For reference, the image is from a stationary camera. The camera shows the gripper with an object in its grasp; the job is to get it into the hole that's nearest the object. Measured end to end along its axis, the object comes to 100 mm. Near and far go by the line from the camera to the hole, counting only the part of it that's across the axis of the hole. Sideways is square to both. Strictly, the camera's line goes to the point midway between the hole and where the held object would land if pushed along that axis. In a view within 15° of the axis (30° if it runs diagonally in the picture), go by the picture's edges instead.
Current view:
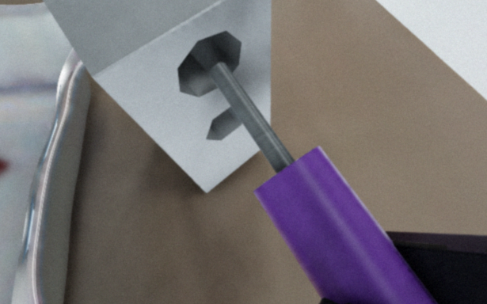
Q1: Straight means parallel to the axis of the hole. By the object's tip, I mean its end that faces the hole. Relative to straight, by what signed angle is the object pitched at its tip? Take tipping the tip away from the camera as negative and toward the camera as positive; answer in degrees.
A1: +9°
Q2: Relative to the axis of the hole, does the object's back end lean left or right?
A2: left
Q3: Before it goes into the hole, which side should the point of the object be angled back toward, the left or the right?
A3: It should be angled back toward the left.
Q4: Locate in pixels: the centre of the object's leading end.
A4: (216, 67)
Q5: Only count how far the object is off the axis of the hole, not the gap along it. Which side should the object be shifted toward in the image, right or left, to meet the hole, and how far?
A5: Left, 1 mm
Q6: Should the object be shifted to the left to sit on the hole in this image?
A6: Yes
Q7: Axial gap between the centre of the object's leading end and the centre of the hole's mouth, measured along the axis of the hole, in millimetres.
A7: 1 mm
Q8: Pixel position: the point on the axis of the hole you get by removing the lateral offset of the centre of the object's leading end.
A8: (213, 68)
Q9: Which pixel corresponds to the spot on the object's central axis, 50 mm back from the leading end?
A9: (319, 215)
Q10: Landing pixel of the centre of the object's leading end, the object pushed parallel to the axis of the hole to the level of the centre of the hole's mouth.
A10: (213, 65)
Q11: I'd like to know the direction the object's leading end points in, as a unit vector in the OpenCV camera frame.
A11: [-0.55, -0.79, 0.27]
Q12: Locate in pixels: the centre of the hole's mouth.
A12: (211, 66)
